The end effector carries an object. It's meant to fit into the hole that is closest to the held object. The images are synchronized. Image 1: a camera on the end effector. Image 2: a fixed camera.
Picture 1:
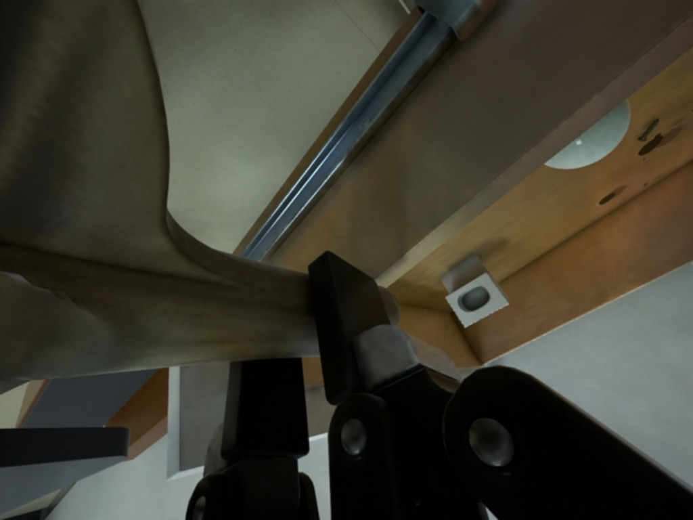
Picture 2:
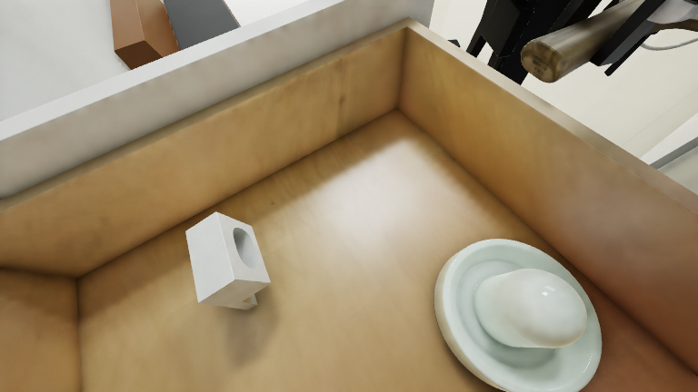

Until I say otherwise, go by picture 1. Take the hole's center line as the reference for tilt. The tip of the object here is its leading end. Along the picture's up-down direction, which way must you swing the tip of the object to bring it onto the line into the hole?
Upward
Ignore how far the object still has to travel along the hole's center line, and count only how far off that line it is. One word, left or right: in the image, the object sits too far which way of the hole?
right
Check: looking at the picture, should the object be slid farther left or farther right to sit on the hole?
Farther left
